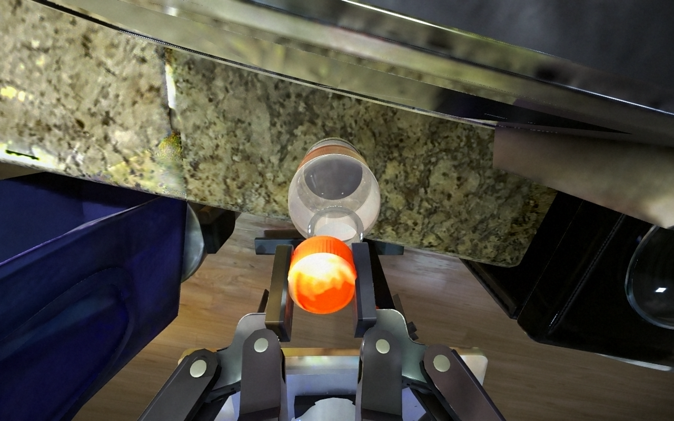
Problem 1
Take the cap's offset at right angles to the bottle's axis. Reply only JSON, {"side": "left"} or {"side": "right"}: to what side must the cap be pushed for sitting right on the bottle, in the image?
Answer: {"side": "right"}
